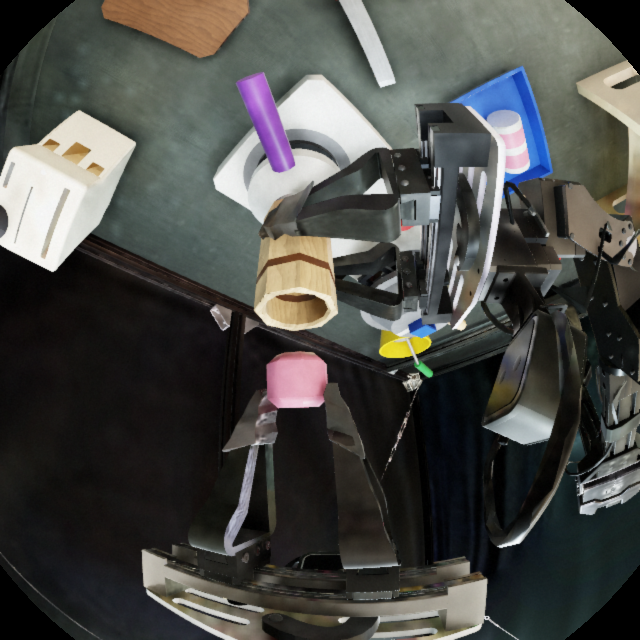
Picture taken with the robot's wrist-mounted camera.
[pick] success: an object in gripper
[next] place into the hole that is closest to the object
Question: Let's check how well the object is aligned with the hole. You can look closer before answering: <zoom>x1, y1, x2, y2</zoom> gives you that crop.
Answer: <zoom>210, 260, 410, 460</zoom>
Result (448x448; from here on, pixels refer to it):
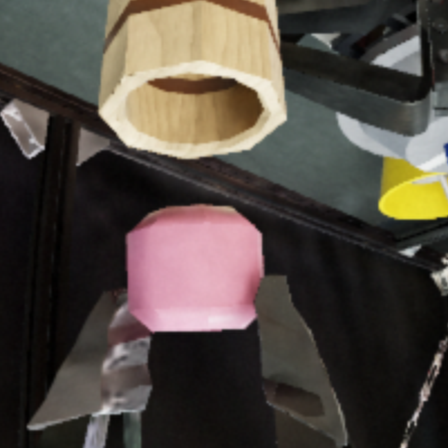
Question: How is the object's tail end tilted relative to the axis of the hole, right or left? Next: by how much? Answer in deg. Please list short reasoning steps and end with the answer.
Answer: Leading end at (194, 213)
20 mm back along its center line: (198, 306)
If it were straight, that would be at (196, 304)
The difference has a component of 2.0 px right
At about 4.84 px/mm, that's 2.0 / 4.84 = 0.4 mm
Its tail end leans asin(0.4 / 20) = 1° that way, so its leading end points left
Answer: right, 1°
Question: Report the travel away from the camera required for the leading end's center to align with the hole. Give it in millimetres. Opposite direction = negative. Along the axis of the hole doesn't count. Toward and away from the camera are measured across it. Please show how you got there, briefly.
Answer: Leading end at (194, 213), hole at (193, 116)
Gap along the axis ≈ 26.1 mm
Pushed straight in, it lands at (193, 110)
Its miss has a component of 6.4 px toward the camera
Scale that way ≈ 2.2 px/mm
Offset = 6.4 / 2.2 = 2.9 mm
Answer: 2.9
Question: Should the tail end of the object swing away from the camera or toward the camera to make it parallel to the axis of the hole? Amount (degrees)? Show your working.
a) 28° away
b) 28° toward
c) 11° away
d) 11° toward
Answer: If it were straight, the object would be seen about 68° from end-on
It's seen about 79° from end-on
Its tail end leans 79 - 68 = 11° away from the camera, so its leading end points toward the camera
Answer: d
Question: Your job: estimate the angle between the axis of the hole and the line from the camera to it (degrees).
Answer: 59°
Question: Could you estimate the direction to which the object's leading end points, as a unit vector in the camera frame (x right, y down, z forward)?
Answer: [-0.05, -0.95, 0.31]
